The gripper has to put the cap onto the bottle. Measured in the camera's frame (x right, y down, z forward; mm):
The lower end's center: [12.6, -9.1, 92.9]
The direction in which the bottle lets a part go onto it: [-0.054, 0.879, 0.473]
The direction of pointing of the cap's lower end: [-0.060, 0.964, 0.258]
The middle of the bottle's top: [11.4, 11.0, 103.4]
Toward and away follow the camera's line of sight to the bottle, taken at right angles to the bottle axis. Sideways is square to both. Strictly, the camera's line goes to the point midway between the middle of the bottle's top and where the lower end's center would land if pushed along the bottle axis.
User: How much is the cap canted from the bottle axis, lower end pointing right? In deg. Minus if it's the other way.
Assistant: 2
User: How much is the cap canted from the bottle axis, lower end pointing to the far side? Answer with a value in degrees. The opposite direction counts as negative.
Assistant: -13
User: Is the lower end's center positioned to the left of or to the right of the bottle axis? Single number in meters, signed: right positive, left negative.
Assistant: 0.000
